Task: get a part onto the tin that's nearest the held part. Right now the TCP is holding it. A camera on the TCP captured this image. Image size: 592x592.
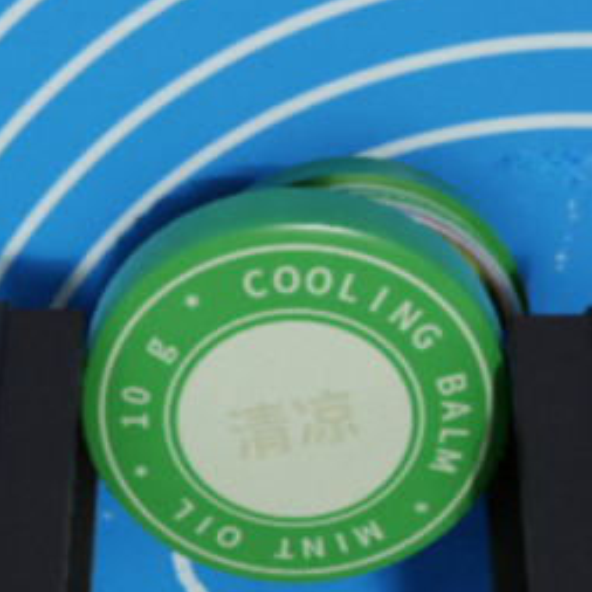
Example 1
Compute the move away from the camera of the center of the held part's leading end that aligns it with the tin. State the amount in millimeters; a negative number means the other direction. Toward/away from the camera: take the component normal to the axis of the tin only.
4
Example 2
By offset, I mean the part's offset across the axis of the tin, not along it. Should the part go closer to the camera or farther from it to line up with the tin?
Farther
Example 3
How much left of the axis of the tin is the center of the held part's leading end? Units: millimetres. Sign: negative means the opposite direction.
7
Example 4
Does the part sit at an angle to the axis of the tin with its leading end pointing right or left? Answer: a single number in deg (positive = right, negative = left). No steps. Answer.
-0.7
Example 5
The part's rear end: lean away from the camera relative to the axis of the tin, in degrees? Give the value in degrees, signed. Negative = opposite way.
4.0
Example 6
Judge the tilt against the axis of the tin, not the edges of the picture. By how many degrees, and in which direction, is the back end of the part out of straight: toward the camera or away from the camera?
4.0°, away from the camera
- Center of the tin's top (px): (351, 364)
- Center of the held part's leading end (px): (291, 378)
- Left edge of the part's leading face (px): (87, 389)
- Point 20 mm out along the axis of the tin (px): (359, 449)
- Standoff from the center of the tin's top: 11 mm
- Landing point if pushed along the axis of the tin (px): (291, 337)
